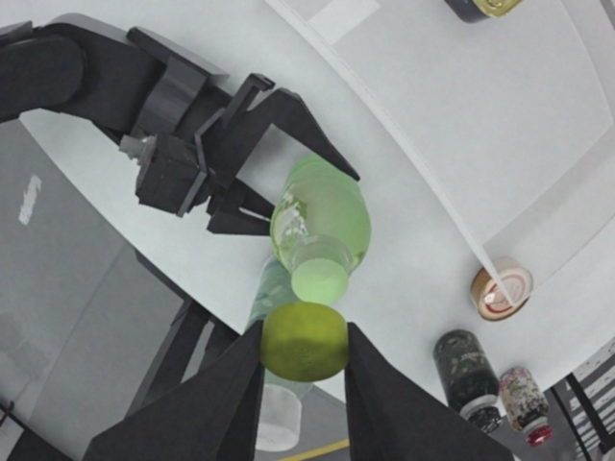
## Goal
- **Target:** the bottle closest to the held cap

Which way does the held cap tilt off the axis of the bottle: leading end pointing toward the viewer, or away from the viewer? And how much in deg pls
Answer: Toward, 7°

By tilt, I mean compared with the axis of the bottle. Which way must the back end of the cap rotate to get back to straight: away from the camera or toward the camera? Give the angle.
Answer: Toward the camera, 7°

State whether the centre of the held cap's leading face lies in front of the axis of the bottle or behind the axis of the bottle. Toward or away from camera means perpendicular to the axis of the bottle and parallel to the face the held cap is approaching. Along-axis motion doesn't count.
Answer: In front
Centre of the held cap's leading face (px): (305,330)
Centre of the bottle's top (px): (320,283)
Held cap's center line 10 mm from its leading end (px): (304,353)
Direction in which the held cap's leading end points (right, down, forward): [0.03, -0.53, 0.85]
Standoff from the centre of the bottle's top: 32 mm
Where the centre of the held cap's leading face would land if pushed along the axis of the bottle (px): (308,280)
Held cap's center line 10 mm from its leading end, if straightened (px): (304,351)
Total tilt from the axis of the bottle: 7°
